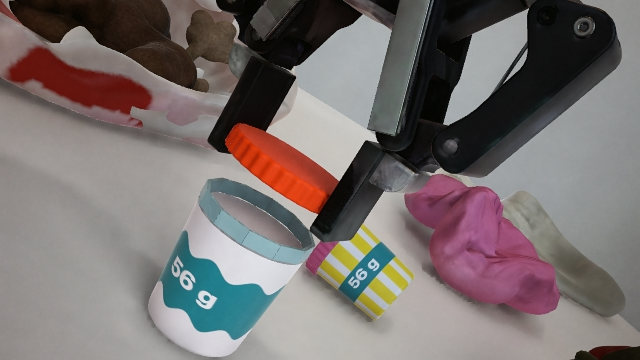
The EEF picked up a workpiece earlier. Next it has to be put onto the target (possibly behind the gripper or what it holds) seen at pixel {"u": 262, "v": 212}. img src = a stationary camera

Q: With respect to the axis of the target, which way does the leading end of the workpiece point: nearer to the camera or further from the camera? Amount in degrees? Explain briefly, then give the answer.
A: Leading end at [285, 179]
10 mm back along its center line: [300, 156]
If it were straight, that would be at [299, 156]
The difference has a component of 0.3 px further from the camera
At about 0.55 px/mm, that's 0.3 / 0.55 = 0.5 mm
Its tail end leans asin(0.5 / 10) = 3° that way, so its leading end points nearer to the camera
Answer: 3° nearer
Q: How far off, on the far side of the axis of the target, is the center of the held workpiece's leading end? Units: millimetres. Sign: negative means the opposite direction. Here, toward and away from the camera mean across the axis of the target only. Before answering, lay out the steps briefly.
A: Leading end at [285, 179], target at [262, 212]
Gap along the axis ≈ 14.1 mm
Pushed straight on, it lands at [265, 210]
Its miss has a component of 3.5 px further from the camera
Scale that way ≈ 0.83 px/mm
Offset = 3.5 / 0.83 = 4.2 mm
Answer: 4.2
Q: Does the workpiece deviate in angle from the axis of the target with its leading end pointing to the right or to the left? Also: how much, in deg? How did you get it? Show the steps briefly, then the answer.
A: Leading end at [285, 179]
10 mm back along its center line: [300, 156]
If it were straight, that would be at [299, 156]
The difference has a component of 0.9 px to the right
At about 2.76 px/mm, that's 0.9 / 2.76 = 0.3 mm
Its tail end leans asin(0.3 / 10) = 2° that way, so its leading end points to the left
Answer: 2° left
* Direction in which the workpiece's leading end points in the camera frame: [-0.55, 0.82, 0.17]
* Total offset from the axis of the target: 4.3 mm
